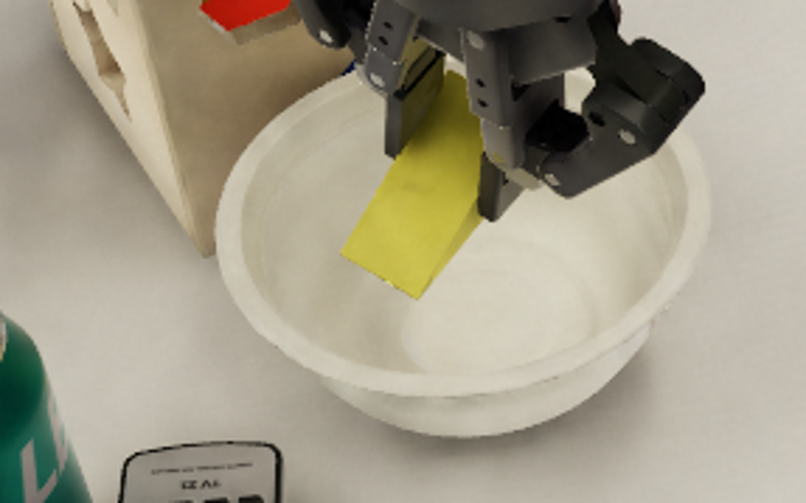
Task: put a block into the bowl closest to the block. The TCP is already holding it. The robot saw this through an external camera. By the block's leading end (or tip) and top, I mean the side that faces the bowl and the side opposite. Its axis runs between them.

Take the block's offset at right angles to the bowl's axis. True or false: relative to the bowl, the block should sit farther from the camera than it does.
True
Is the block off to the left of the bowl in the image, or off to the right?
It's off to the left.
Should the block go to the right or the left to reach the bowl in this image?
The right
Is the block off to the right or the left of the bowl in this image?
The left
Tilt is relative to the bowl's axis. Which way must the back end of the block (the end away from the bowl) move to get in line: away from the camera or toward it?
Away from the camera
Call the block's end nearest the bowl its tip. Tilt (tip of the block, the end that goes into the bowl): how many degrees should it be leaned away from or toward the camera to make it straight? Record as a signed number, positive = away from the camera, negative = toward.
-15°
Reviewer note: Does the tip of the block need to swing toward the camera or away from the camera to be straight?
The tip needs to swing 15° toward the camera.
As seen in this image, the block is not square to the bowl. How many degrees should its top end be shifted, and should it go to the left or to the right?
3 degrees, to the right
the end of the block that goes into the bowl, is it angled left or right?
right
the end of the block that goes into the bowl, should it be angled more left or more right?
left
